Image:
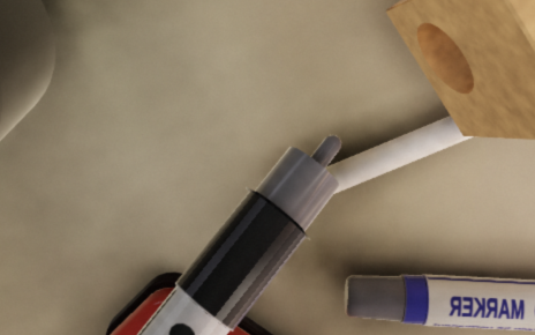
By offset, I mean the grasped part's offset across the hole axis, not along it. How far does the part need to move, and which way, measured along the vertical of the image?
0.6 mm toward the top
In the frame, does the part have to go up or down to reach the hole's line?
It has to go up in the frame.
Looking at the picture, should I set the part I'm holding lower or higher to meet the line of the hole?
higher
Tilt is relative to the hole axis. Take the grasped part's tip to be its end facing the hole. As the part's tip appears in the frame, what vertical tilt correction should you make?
Tip tilted down
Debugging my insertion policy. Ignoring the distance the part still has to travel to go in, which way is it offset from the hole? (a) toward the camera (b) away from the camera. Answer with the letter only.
b
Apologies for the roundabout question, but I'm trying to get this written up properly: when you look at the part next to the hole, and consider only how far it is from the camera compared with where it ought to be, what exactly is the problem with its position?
It's too far from the camera
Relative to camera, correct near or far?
Near
